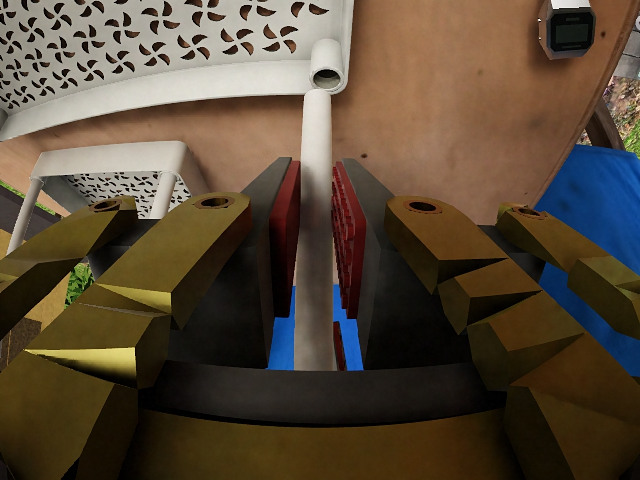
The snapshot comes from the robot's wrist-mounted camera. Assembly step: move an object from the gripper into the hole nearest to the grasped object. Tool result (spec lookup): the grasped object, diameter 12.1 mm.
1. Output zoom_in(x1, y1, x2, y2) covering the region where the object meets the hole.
zoom_in(250, 40, 390, 180)
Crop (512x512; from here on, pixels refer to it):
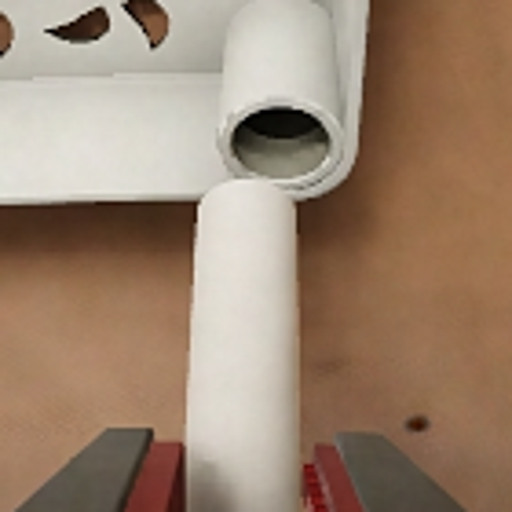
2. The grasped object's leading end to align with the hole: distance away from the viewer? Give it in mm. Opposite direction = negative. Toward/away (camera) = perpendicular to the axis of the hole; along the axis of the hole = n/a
-4.0
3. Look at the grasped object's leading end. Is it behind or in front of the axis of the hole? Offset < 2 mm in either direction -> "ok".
Behind
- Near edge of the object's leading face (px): (247, 177)
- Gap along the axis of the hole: 8.8 mm
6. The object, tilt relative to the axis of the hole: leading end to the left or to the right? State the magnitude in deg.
Left, 1°
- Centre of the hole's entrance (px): (280, 146)
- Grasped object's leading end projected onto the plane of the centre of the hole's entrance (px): (249, 168)
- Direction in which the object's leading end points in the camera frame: [0.01, -0.93, 0.36]
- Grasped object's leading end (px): (246, 213)
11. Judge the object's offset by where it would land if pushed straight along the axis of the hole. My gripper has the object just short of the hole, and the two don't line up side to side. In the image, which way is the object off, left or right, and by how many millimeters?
Left, 3.9 mm
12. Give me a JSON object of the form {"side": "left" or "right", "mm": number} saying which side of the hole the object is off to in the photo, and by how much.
{"side": "left", "mm": 3.9}
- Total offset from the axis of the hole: 5.6 mm
